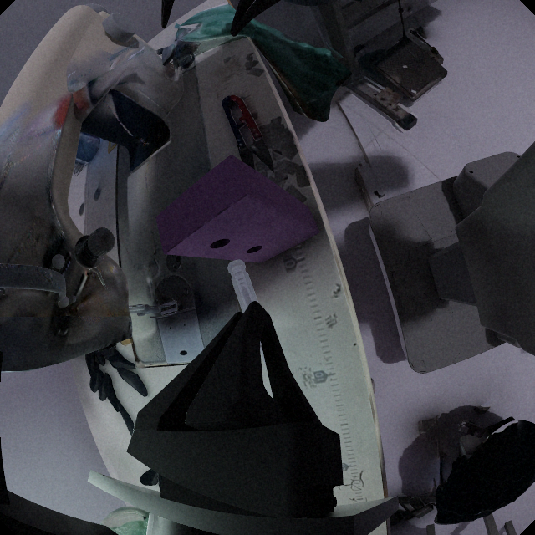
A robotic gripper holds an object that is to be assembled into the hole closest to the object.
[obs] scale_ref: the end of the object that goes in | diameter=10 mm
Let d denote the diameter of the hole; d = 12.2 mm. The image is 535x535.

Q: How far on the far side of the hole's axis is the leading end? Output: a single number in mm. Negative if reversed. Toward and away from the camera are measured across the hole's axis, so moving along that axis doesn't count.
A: -2
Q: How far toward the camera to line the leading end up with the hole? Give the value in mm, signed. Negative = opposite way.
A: -2
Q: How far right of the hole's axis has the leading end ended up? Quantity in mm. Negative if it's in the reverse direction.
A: 5
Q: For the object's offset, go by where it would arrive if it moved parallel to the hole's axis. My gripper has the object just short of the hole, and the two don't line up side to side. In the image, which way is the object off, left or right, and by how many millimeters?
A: Right, 5 mm
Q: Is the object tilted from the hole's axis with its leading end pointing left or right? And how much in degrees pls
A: 0.2° right
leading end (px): (234, 262)
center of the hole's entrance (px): (220, 243)
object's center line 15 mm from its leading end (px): (243, 286)
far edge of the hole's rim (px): (221, 247)
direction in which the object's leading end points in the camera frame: [-0.34, -0.91, 0.22]
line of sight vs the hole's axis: 68.8°
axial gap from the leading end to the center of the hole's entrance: 14 mm
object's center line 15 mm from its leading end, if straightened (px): (243, 286)
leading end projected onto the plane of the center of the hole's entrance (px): (227, 240)
